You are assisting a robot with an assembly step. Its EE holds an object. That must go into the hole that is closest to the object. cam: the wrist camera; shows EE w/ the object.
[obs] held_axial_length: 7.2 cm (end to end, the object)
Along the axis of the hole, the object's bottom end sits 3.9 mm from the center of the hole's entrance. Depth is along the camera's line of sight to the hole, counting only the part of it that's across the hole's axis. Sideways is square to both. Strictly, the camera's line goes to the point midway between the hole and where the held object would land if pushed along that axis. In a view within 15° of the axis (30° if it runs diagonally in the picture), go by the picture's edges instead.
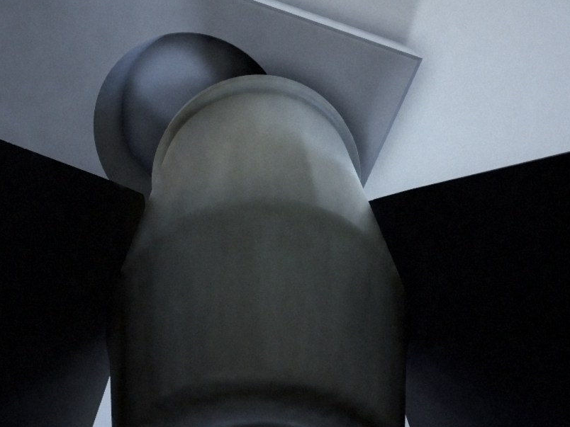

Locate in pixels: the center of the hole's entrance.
(188, 138)
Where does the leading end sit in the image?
(255, 176)
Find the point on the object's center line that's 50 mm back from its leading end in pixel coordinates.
(262, 329)
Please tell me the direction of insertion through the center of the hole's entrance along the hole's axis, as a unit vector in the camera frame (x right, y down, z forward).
[0.14, -0.34, 0.93]
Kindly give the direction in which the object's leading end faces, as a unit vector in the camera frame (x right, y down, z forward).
[0.00, -0.36, 0.93]
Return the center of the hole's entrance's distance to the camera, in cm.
11.3 cm
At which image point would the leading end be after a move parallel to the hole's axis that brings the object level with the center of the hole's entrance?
(257, 169)
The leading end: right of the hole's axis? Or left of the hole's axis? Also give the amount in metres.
Right, 0.0176 m
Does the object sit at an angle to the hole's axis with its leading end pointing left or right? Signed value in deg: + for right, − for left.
-7.8
